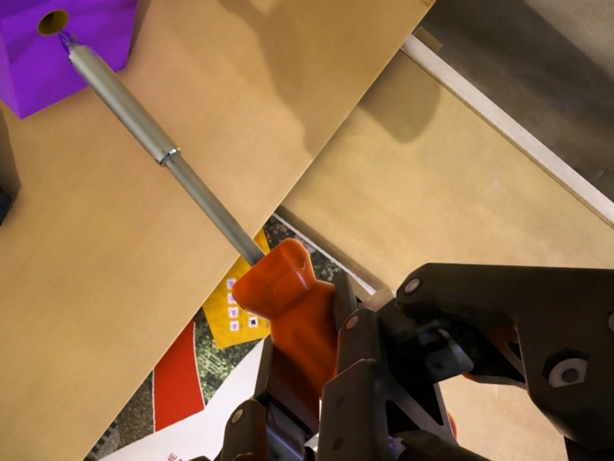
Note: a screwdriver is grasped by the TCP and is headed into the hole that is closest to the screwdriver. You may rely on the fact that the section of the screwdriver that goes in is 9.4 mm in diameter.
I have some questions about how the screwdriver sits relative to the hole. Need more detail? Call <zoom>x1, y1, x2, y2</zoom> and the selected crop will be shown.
<zoom>0, 0, 140, 140</zoom>
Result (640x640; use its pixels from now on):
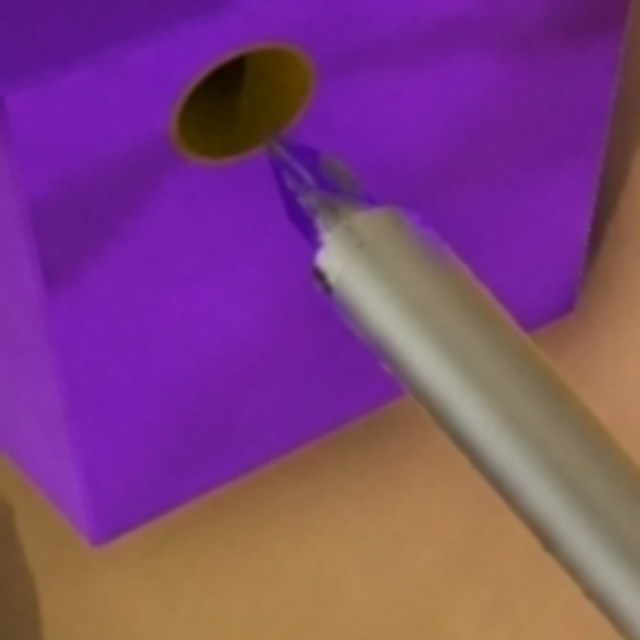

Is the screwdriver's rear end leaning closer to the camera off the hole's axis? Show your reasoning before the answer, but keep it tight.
If it were straight, the screwdriver would be seen about 61° from end-on
It's seen about 53° from end-on
Its rear end leans 61 - 53 = 8° closer to the camera, so its leading end points farther from the camera
Final answer: Yes

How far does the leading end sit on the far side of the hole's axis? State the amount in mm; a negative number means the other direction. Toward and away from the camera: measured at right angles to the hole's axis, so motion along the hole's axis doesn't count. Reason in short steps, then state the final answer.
Leading end at (269, 138), hole at (244, 104)
Gap along the axis ≈ 4.6 mm
Pushed straight in, it lands at (223, 87)
Its miss has a component of 26.5 px closer to the camera
Scale that way ≈ 8.47 px/mm
Offset = 26.5 / 8.47 = 3.1 mm
Final answer: -3.1

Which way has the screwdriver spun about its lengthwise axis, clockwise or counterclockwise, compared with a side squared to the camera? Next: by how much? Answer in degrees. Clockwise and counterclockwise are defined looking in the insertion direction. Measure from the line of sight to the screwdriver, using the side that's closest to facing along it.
24° clockwise
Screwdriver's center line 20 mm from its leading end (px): (446, 343)
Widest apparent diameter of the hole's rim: 145 px
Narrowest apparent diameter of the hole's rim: 88 px
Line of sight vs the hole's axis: 60°
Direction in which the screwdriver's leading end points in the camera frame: [-0.66, -0.75, 0.00]
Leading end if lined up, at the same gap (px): (289, 154)
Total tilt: 8°
